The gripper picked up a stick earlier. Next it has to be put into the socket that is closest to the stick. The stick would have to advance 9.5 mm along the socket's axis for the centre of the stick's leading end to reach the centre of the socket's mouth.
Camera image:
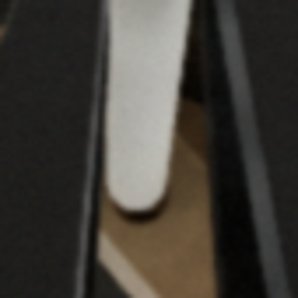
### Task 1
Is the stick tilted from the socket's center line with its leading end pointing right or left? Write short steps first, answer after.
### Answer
Leading end at (136, 182)
50 mm back along its center line: (142, 91)
If it were straight, that would be at (120, 105)
The difference has a component of 21.8 px right
At about 6.9 px/mm, that's 21.8 / 6.9 = 3.2 mm
Its tail end leans asin(3.2 / 50) = 4° that way, so its leading end points left
Answer: Left

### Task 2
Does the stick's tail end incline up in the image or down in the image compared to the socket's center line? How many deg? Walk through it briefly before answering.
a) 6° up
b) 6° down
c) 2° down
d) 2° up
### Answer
Leading end at (136, 182)
50 mm back along its center line: (142, 91)
If it were straight, that would be at (120, 105)
The difference has a component of 13.6 px up in the image
At about 6.67 px/mm, that's 13.6 / 6.67 = 2.0 mm
Its tail end leans asin(2.0 / 50) = 2° that way, so its leading end points down in the image
Answer: d

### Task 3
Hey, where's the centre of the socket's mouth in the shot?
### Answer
(139, 194)

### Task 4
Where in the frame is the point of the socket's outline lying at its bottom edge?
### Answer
(140, 224)

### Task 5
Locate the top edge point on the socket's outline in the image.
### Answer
(138, 164)

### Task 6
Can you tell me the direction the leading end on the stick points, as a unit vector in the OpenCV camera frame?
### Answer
[0.03, 0.42, 0.91]

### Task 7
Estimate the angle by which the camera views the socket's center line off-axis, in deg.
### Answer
13°

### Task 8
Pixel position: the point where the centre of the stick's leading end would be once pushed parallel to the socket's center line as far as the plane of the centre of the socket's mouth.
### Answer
(138, 194)

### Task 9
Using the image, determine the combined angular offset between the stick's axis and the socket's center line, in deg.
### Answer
4°
